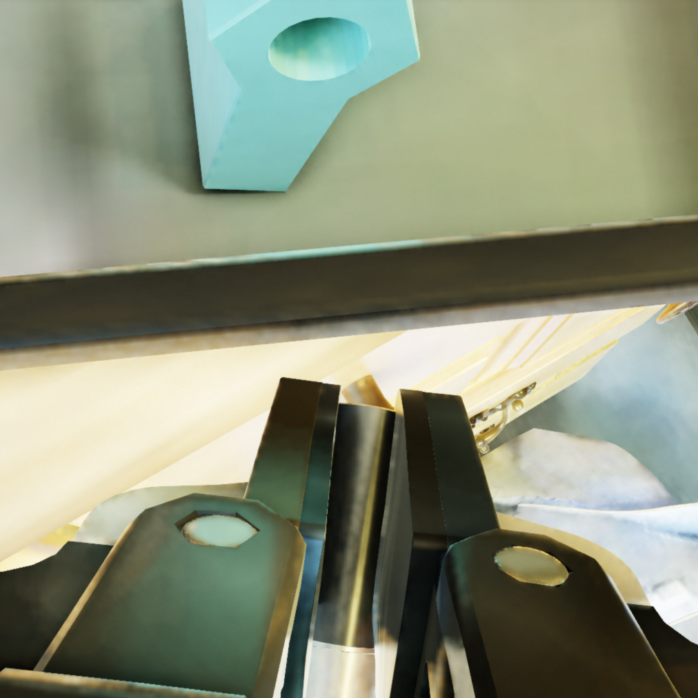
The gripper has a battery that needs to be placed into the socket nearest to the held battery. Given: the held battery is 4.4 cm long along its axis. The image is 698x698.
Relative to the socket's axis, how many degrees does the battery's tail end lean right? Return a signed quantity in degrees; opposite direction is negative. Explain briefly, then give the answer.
Leading end at (367,410)
30 mm back along its center line: (331,678)
If it were straight, that would be at (403,678)
The difference has a component of 71.8 px left
At about 9.15 px/mm, that's 71.8 / 9.15 = 7.8 mm
Its tail end leans asin(7.8 / 30) = 15° that way, so its leading end points right
Answer: -15
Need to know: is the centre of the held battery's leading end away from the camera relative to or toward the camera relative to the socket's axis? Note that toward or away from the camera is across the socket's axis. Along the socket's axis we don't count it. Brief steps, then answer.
Leading end at (367,410), socket at (319,50)
Gap along the axis ≈ 42.0 mm
Pushed straight in, it lands at (322,68)
Its miss has a component of 18.2 px away from the camera
Scale that way ≈ 4.67 px/mm
Offset = 18.2 / 4.67 = 3.9 mm
Answer: away
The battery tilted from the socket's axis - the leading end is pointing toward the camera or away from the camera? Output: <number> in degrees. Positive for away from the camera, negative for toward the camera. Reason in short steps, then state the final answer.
If it were straight, the battery would be seen about 80° from end-on
It's seen about 81° from end-on
Its tail end leans 81 - 80 = 1° away from the camera, so its leading end points toward the camera
Answer: -1
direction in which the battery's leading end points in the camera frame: [0.13, -0.98, 0.12]
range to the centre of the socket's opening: 11.8 cm
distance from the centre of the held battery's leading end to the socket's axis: 3.9 mm
